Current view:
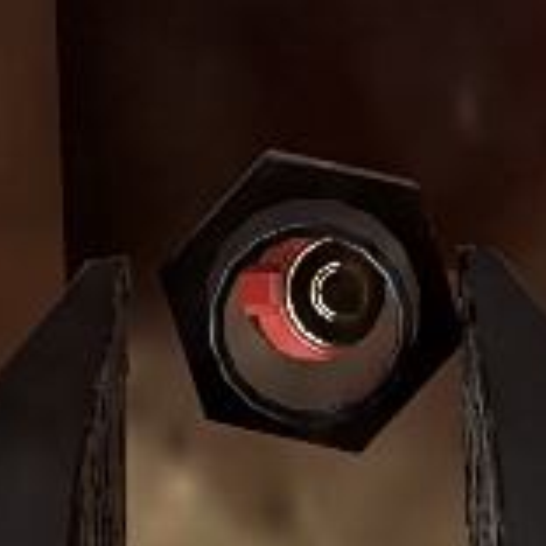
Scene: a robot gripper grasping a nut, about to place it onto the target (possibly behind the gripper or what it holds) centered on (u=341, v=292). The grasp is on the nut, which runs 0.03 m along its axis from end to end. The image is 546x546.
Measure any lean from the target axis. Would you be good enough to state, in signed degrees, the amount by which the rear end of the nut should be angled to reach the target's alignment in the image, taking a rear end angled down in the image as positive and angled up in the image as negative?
-5.1°
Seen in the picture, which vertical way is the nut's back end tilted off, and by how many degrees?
Down, 5.1°
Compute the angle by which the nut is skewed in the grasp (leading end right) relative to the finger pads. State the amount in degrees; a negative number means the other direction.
0.4
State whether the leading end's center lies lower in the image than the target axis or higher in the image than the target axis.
Higher
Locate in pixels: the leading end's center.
[313, 286]
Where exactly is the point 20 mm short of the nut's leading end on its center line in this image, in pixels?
[311, 310]
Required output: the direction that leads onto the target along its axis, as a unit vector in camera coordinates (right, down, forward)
[0.05, 0.06, 1.00]
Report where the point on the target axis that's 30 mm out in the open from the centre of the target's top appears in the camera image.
[338, 294]
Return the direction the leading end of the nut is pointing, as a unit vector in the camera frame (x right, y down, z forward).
[0.04, -0.03, 1.00]
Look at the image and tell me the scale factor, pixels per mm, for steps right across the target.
10.6
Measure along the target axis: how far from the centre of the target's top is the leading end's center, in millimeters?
Unclear when looking along the axis: about 6 to 26 mm. A side view would settle it.
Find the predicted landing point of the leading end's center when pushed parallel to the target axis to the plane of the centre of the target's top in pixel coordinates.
[316, 285]
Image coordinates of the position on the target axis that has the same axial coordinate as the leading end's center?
[340, 293]
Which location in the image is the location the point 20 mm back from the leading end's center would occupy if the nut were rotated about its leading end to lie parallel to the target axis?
[308, 287]
